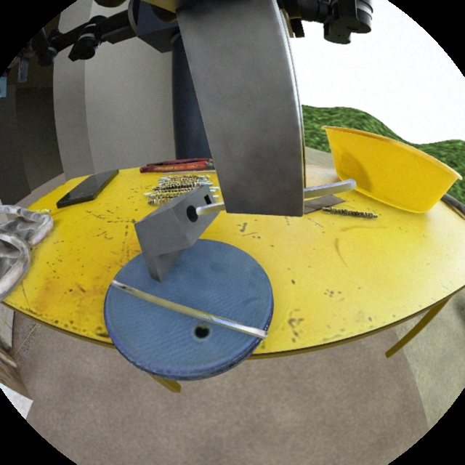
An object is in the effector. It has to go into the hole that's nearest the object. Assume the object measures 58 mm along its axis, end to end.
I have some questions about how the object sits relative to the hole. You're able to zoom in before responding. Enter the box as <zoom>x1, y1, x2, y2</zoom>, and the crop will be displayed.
<zoom>150, 170, 250, 270</zoom>
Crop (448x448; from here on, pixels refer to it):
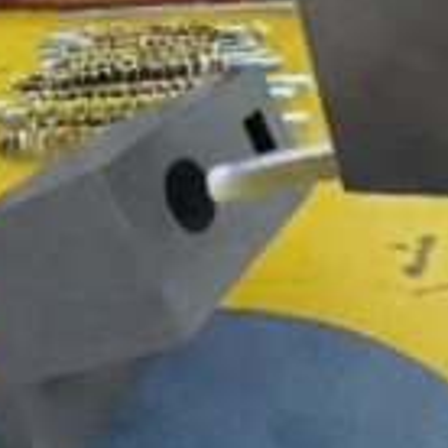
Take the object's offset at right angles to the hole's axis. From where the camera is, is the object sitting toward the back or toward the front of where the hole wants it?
front
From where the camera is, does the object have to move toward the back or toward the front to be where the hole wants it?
back
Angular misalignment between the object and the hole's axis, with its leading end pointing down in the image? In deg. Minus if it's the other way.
-6
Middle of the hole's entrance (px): (191, 195)
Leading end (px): (213, 186)
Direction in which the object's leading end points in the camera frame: [-0.88, 0.10, 0.46]
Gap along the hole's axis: 4 mm
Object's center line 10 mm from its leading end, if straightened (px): (310, 152)
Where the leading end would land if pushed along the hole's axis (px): (174, 200)
